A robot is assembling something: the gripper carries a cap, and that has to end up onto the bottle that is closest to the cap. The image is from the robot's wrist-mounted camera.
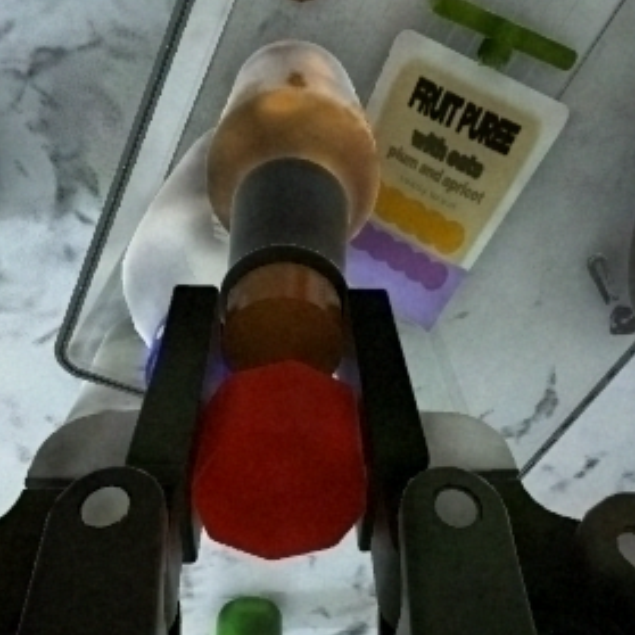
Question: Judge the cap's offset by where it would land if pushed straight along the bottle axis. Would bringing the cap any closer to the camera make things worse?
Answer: No
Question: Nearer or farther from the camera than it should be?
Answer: farther
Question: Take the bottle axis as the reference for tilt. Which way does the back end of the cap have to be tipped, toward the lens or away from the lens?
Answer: Away from the lens
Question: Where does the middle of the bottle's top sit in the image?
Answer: (283, 348)
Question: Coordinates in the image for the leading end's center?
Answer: (283, 427)
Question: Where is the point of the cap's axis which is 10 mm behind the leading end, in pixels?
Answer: (282, 478)
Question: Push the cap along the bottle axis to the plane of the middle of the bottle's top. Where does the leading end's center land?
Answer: (284, 371)
